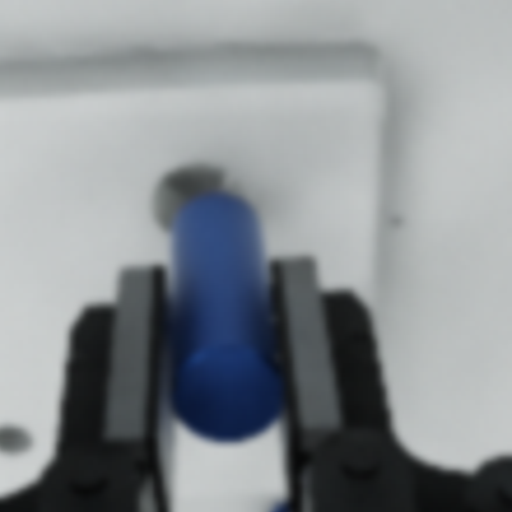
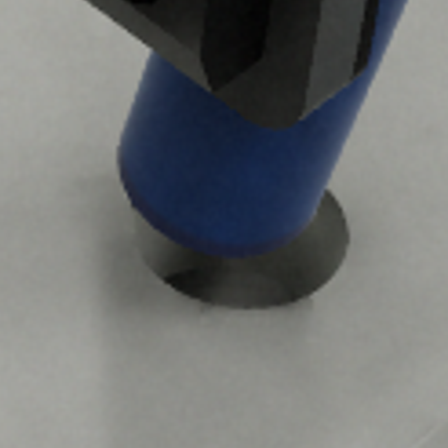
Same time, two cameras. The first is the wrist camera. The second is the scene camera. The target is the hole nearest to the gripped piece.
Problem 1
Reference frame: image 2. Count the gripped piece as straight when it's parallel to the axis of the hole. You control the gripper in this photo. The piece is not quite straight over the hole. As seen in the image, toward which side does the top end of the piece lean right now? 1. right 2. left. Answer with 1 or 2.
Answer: 1
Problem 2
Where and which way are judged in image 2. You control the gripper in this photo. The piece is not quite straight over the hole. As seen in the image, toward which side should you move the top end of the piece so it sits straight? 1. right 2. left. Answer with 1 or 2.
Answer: 2
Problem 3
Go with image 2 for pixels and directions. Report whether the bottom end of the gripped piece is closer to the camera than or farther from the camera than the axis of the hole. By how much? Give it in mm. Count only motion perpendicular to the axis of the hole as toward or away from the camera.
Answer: closer, 2 mm
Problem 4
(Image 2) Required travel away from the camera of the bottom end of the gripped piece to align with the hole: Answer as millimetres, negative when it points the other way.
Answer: +2
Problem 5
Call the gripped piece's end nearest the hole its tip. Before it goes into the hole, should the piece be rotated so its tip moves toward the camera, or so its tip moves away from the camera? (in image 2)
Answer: It should be rotated so its tip moves toward the camera.
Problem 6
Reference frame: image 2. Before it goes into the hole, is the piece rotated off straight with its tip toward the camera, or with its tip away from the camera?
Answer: It's rotated with its tip away from the camera.
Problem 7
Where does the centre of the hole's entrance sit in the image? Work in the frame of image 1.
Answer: (198, 204)
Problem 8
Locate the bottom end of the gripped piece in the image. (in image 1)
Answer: (216, 233)
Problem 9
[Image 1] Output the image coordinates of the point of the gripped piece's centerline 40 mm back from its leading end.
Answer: (224, 358)
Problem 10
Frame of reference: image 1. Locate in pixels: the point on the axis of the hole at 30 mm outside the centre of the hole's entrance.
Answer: (199, 319)
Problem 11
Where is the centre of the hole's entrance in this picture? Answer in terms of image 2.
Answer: (239, 227)
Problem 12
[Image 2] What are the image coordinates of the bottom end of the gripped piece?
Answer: (218, 173)
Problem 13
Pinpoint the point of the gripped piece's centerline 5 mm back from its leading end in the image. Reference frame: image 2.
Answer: (233, 136)
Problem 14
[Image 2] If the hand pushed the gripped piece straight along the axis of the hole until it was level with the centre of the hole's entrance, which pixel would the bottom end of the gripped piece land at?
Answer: (209, 242)
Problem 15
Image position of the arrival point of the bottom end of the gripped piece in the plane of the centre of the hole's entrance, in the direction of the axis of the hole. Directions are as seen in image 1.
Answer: (215, 205)
